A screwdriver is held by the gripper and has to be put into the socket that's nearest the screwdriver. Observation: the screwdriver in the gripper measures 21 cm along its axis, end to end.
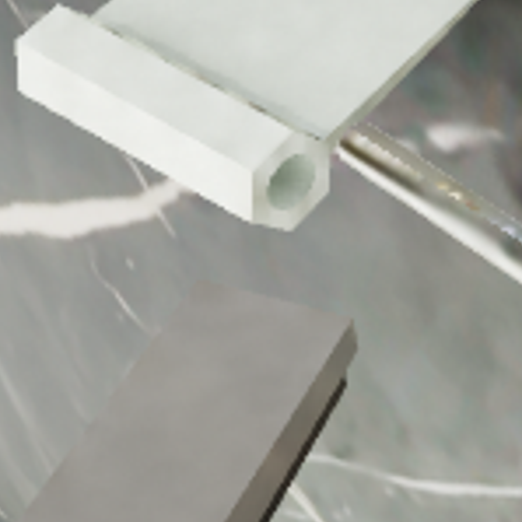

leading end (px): [352, 138]
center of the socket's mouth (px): [291, 182]
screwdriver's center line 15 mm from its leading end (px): [445, 203]
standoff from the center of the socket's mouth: 0.20 cm
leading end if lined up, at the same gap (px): [304, 188]
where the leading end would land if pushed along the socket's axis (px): [340, 132]

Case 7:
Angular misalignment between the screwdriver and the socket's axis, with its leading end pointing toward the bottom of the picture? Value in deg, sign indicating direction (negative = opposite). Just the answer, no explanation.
-6

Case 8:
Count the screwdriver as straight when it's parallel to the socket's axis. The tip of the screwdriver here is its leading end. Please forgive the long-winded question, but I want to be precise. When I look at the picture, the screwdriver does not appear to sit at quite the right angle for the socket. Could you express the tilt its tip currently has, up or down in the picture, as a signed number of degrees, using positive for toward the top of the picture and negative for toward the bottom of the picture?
+6°

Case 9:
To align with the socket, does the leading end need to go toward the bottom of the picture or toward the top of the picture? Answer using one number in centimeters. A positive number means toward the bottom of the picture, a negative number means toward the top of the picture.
0.76

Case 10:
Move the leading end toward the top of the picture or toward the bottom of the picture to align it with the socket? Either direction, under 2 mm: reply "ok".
down

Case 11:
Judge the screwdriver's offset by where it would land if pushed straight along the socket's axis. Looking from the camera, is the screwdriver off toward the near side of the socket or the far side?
Far side

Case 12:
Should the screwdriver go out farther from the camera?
No

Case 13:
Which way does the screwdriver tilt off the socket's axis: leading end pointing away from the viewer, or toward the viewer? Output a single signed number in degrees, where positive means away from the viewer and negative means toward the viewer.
-4

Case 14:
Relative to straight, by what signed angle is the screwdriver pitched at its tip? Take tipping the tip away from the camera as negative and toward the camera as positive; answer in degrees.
+4°
